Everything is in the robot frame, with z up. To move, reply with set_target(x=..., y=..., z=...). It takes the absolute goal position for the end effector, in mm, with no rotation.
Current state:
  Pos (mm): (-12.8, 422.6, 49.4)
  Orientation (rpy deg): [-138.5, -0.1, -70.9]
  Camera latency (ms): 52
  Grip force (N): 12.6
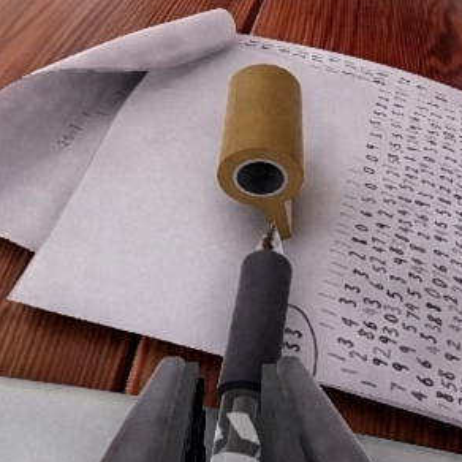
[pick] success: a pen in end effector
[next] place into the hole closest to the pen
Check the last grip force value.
12.6 N
